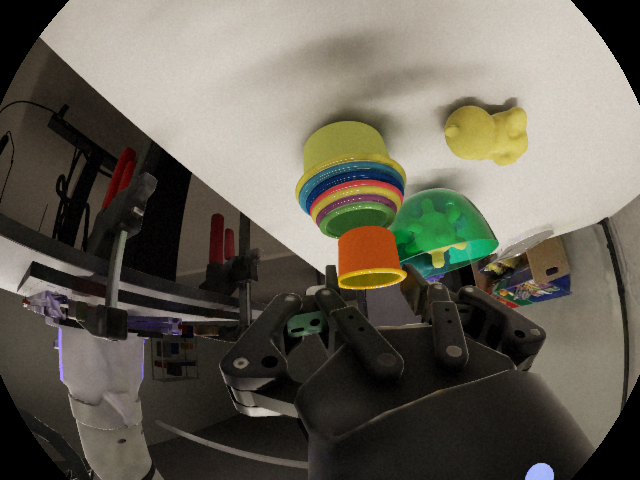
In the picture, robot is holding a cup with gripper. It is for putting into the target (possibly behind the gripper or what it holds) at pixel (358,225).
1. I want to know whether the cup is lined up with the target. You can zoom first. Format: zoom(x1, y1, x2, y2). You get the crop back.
zoom(300, 170, 420, 290)
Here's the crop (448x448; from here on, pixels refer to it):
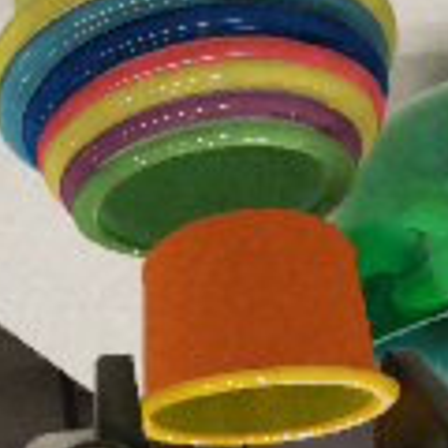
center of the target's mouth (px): (216, 206)
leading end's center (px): (246, 250)
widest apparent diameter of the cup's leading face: 199 px
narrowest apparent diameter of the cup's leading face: 82 px
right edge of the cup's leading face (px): (345, 238)
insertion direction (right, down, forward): [-0.09, -0.92, 0.37]
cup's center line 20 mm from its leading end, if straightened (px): (262, 346)
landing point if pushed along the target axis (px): (241, 223)
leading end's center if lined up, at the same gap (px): (221, 234)
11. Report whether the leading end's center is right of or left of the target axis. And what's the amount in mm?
4.2 mm right
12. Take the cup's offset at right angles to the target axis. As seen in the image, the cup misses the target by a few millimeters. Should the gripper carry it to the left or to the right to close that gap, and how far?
To the left, 4.2 mm
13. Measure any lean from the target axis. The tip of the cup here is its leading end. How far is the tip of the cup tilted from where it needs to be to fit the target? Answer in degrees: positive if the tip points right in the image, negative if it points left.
+3.5°
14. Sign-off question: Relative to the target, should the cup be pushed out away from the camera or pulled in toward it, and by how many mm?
In toward the camera, 10.3 mm
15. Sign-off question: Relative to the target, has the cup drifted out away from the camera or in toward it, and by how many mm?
Out away from the camera, 10.3 mm
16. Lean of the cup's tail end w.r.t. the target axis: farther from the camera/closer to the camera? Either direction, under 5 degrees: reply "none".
none
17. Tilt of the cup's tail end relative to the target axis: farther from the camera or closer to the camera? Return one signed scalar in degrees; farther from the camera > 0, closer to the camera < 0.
-2.6
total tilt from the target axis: 4.4 degrees
